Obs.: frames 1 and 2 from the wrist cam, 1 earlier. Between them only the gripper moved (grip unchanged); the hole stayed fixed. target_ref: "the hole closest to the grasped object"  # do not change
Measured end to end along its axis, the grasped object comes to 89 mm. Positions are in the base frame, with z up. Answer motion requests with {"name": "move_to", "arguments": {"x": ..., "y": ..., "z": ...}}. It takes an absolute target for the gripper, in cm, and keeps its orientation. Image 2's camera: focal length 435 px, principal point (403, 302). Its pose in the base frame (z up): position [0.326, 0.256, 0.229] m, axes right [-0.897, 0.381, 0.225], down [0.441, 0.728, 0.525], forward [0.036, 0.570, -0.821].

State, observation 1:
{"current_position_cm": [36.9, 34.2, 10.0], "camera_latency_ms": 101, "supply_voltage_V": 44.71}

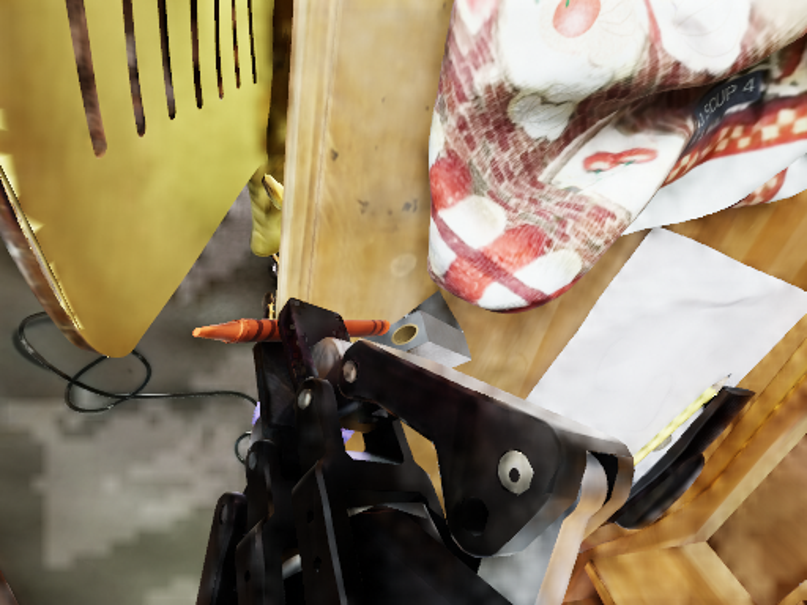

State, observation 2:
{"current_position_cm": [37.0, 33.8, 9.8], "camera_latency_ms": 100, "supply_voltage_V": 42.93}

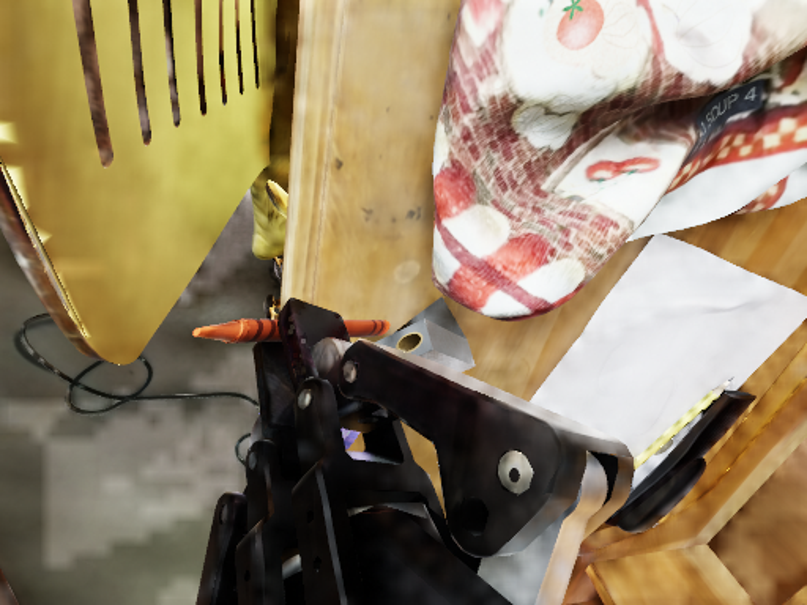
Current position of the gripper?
[37.0, 33.8, 9.8]
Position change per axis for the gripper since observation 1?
[0.1, -0.4, -0.2]
